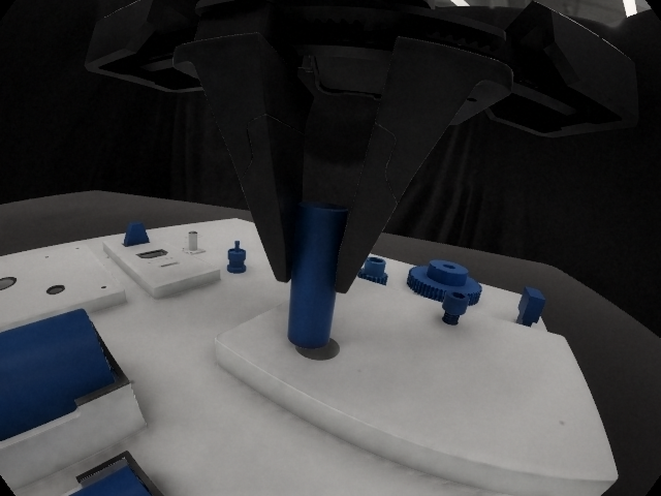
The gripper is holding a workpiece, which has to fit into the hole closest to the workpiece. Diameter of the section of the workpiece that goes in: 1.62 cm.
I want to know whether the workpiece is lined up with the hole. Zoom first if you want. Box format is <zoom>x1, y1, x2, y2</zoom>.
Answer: <zoom>200, 160, 470, 430</zoom>
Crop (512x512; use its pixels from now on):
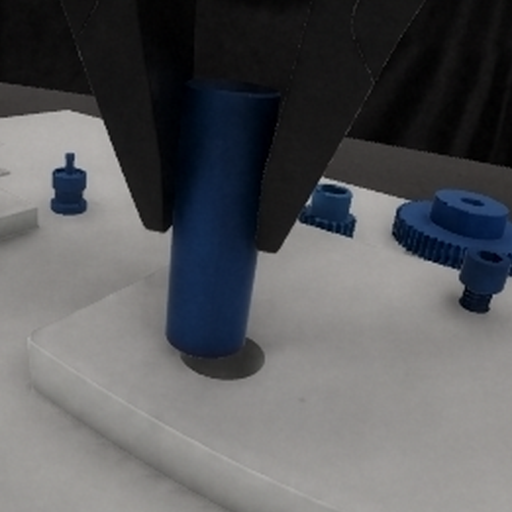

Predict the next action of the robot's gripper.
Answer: Shift the workpiece 3.7 mm to the right and 2.7 mm nearer to the camera. Then slide it straight in.

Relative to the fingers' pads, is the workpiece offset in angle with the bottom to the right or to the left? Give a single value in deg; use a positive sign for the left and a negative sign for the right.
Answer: -1

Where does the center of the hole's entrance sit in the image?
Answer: [222, 353]

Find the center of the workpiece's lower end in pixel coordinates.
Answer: [205, 336]

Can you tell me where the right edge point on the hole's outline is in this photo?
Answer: [264, 358]

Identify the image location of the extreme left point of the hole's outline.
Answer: [179, 347]

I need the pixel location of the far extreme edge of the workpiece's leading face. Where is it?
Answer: [208, 315]

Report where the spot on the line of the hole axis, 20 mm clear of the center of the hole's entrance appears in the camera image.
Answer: [234, 263]

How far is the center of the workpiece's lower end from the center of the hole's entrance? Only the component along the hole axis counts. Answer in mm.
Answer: 1.7 mm

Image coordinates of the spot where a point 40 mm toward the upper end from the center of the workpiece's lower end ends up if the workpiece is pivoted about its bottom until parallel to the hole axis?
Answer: [228, 140]

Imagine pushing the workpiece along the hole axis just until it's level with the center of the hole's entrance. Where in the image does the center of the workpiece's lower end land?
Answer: [204, 343]
